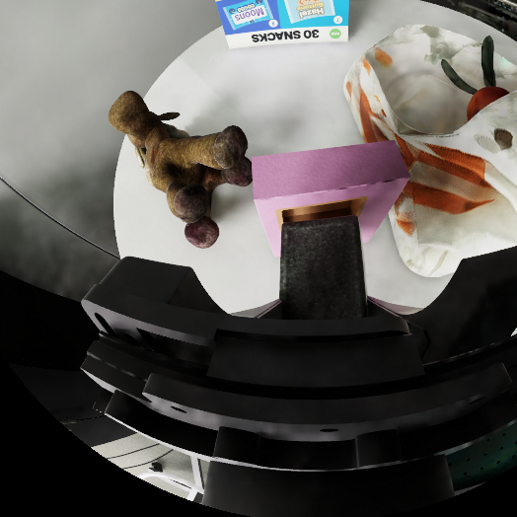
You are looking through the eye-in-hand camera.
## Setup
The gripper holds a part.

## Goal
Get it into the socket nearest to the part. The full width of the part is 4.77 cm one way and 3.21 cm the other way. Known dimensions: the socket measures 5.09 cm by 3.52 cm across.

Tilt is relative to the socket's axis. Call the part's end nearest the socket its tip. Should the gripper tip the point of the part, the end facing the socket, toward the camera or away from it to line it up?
Toward the camera
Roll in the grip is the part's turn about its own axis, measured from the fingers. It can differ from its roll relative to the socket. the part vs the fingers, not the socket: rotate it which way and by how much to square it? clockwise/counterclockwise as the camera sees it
clockwise, 11°
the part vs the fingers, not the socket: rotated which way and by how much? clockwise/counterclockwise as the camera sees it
counterclockwise, 11°
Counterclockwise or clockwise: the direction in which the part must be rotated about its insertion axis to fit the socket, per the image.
clockwise
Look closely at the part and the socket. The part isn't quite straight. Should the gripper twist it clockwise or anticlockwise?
clockwise
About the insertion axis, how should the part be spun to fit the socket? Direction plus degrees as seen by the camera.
CW 15°
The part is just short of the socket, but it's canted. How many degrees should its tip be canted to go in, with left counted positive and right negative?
+9°
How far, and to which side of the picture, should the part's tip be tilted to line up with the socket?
9° to the left
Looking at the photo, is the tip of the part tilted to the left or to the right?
To the right.
